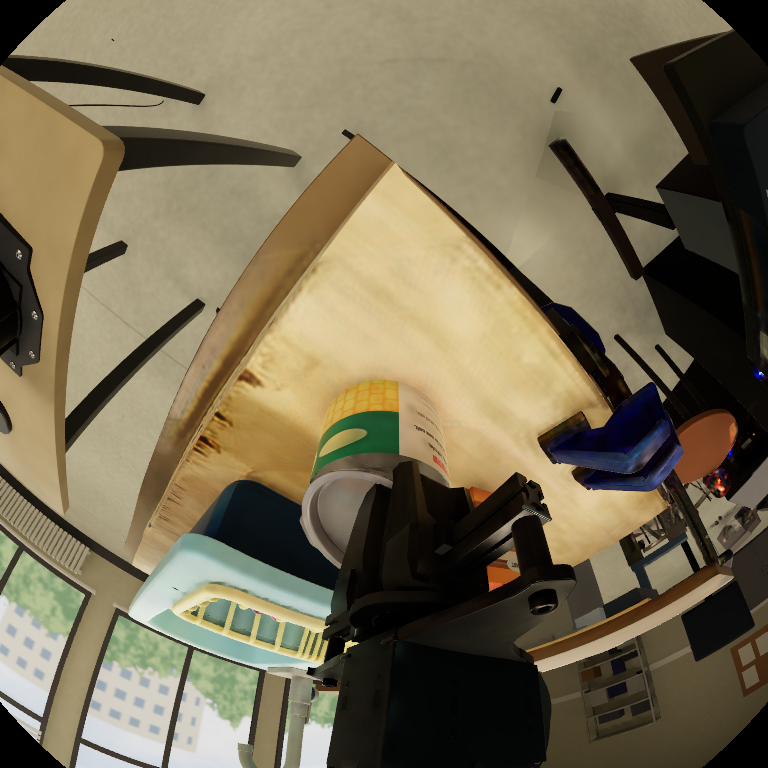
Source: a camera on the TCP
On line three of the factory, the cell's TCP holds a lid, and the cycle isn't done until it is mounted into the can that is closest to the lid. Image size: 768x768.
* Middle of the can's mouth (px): (379, 499)
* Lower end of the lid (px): (377, 524)
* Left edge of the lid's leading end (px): (318, 506)
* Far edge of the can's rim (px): (378, 534)
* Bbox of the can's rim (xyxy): [311, 451, 448, 534]
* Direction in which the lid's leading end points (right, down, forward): [0.35, -0.30, 0.89]
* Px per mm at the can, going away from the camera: 1.3
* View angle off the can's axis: 53°
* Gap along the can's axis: 12.9 mm
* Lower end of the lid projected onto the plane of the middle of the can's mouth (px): (378, 500)
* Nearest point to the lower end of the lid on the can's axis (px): (378, 522)

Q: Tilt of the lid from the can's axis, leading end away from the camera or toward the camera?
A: Away

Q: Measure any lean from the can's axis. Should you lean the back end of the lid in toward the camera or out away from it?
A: away

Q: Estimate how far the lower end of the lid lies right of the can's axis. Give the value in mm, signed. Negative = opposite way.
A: -0.5

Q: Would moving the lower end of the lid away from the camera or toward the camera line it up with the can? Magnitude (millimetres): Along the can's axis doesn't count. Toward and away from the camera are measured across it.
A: 1.0 mm toward
